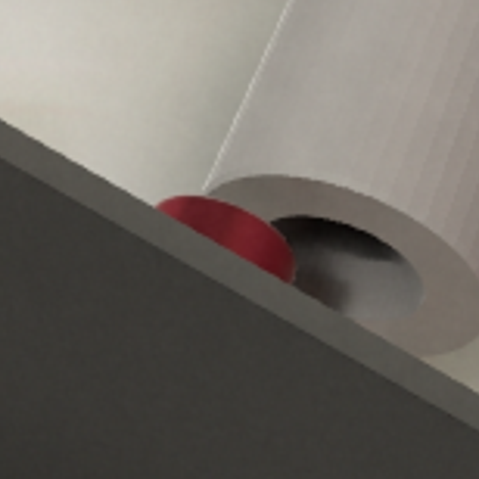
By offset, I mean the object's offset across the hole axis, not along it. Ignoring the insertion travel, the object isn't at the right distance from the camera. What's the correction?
Move it farther from the camera.
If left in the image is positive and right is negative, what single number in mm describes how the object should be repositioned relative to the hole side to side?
-7.6 mm
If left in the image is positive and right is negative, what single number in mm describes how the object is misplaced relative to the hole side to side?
+7.6 mm
